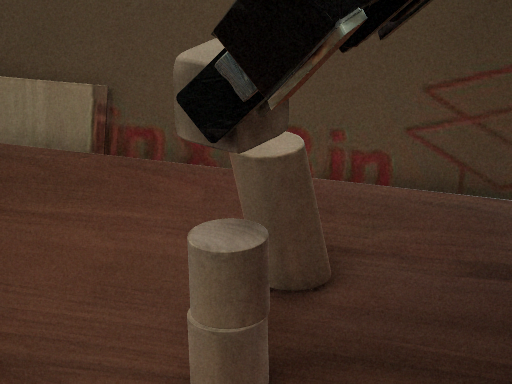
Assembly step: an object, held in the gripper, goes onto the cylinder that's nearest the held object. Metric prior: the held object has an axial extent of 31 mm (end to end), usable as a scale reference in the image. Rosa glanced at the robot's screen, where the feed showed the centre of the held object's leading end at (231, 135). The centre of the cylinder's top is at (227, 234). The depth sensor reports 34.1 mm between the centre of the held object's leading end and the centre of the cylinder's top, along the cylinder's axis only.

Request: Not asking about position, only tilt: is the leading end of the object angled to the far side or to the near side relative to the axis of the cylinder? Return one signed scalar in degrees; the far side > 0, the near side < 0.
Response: -1
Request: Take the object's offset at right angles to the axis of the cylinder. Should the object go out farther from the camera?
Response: No
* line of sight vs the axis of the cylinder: 65°
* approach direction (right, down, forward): [0.03, 0.92, 0.39]
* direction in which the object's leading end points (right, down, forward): [0.03, 0.92, 0.38]
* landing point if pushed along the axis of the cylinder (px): (235, 224)
